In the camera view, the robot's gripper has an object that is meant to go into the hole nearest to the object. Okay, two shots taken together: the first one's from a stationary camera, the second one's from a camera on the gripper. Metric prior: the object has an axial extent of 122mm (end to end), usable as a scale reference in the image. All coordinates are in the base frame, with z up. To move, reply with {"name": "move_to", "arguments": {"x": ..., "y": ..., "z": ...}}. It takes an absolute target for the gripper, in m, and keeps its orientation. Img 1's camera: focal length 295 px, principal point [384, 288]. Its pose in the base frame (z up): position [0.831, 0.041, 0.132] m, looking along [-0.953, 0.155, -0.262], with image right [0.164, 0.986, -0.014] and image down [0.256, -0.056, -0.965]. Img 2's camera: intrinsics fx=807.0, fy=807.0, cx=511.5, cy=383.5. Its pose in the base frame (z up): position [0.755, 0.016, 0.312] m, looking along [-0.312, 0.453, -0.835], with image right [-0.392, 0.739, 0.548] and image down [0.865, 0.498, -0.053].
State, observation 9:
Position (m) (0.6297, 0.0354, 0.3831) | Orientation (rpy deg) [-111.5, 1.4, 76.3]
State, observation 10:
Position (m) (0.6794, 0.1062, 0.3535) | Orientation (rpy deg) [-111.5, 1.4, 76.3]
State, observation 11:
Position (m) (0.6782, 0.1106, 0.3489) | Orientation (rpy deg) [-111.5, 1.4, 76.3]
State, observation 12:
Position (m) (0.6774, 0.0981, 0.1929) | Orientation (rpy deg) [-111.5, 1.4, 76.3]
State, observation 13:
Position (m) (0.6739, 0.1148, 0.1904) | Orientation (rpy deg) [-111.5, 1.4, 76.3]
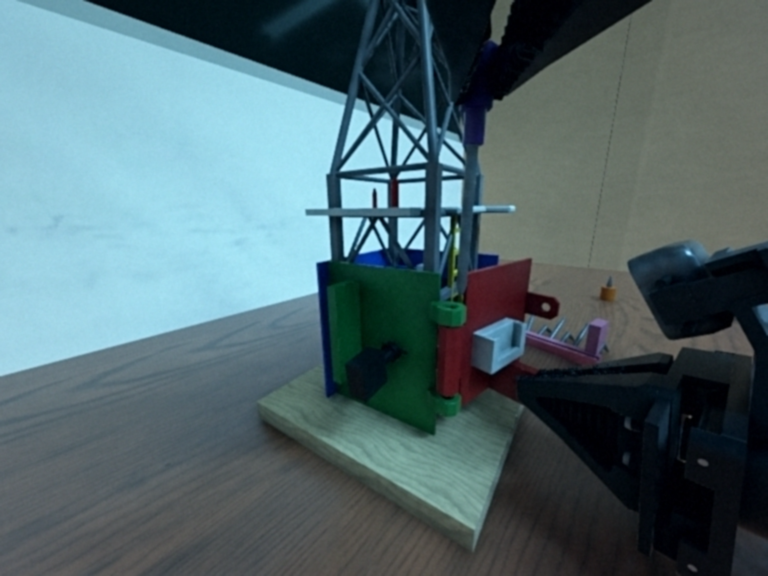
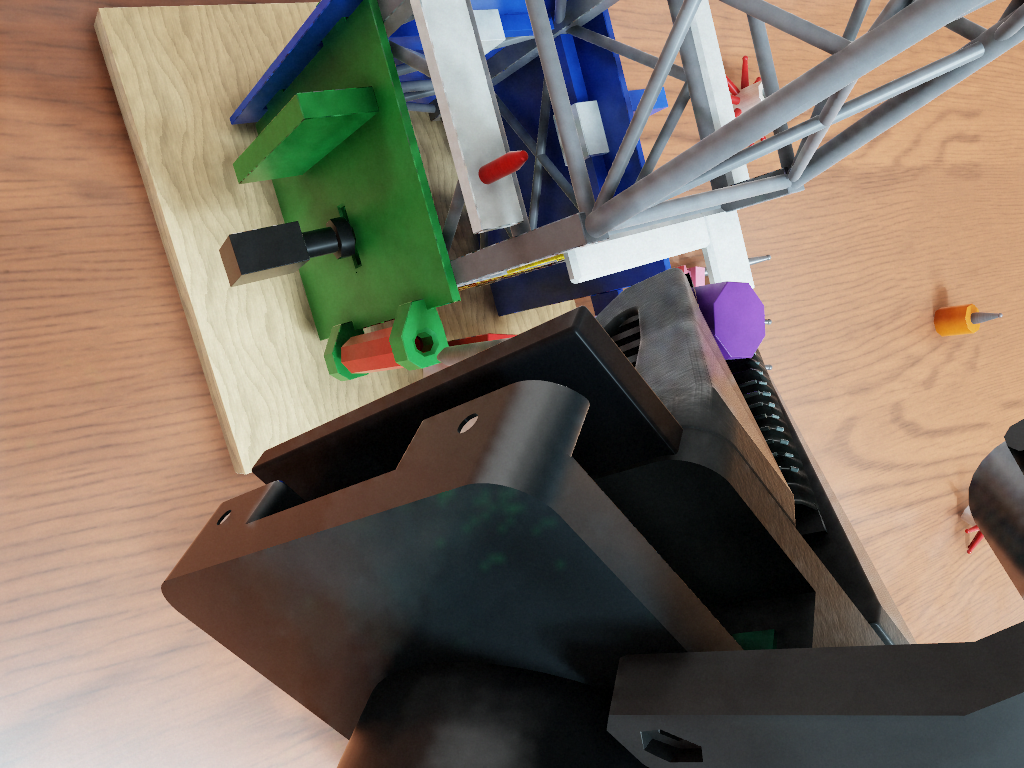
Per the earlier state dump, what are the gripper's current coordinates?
(0.6739, 0.1148, 0.1904)
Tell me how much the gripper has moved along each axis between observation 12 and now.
(-0.0035, 0.0167, -0.0025)
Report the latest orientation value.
[-111.5, 1.4, 76.3]
